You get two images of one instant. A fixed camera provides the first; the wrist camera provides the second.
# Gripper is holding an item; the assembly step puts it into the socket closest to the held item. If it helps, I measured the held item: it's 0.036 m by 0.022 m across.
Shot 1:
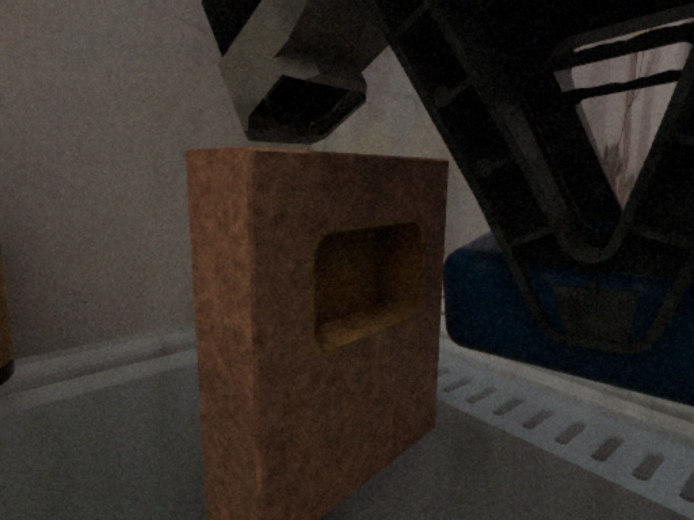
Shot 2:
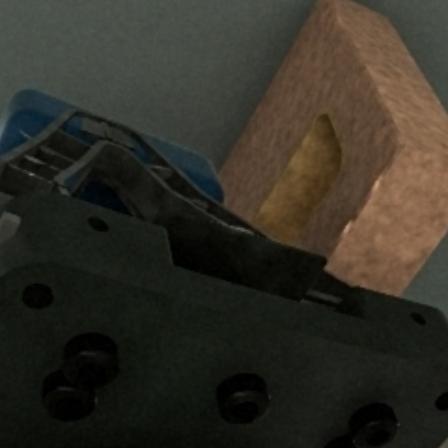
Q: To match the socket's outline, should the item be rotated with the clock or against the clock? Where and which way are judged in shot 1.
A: with

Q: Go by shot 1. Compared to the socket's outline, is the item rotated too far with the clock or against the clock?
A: against

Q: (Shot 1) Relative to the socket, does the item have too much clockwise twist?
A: No.

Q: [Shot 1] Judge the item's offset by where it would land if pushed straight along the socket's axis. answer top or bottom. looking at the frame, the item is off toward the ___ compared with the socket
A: top

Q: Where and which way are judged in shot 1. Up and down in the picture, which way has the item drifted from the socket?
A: Up

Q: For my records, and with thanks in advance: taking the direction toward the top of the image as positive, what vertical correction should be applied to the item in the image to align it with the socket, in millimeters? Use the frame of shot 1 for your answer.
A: -5 mm

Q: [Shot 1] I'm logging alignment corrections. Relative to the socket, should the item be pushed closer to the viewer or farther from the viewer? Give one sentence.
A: It should be pushed closer to the viewer.

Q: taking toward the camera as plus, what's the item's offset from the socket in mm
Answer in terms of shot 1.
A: -17 mm

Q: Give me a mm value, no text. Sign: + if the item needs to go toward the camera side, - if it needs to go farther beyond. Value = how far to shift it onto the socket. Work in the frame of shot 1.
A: 17
